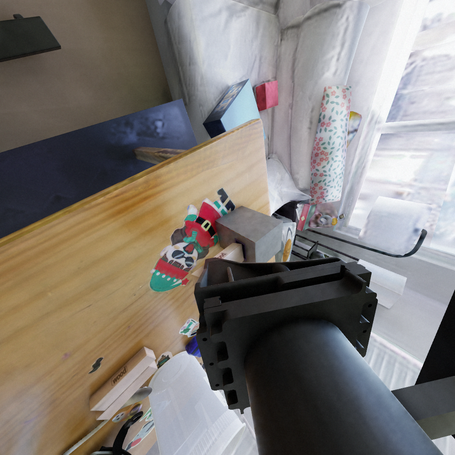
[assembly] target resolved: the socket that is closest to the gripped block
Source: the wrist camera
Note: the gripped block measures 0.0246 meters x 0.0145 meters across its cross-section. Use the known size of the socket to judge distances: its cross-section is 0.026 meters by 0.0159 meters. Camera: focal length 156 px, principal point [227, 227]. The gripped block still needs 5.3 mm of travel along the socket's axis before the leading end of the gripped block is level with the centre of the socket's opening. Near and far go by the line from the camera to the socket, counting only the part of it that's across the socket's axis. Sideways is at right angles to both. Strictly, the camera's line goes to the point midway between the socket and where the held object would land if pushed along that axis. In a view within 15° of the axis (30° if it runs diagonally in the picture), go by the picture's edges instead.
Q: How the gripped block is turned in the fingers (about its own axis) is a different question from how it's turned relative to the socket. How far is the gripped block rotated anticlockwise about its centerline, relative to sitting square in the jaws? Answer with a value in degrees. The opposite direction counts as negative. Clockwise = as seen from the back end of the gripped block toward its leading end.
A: 1
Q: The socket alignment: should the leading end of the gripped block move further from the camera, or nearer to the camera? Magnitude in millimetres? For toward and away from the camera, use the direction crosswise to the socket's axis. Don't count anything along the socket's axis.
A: Unclear from this view: somewhere between 6.0 mm nearer and 7.0 mm further. A closer look or another angle would help.
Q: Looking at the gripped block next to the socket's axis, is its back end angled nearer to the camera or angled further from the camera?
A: Nearer
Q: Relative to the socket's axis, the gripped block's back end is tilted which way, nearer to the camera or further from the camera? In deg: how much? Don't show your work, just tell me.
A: 18° nearer
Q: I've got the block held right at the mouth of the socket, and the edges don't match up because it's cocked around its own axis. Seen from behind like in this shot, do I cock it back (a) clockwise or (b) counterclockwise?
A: a
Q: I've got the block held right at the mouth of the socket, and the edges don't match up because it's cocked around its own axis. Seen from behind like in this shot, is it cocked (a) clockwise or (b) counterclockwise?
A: b
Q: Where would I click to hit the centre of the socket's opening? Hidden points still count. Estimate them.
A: [240, 249]
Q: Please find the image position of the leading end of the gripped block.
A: [238, 251]
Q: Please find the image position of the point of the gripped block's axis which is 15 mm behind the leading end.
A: [232, 256]
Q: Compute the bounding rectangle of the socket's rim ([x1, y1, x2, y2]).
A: [235, 240, 245, 259]
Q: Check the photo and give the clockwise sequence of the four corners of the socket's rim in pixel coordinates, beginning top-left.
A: [235, 240], [244, 245], [245, 259], [237, 253]
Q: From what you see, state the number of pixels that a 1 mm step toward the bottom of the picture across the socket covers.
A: 0.7
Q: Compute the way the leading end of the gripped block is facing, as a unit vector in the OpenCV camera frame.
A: [0.58, -0.35, 0.73]
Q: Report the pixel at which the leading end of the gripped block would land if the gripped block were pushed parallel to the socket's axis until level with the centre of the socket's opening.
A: [241, 249]
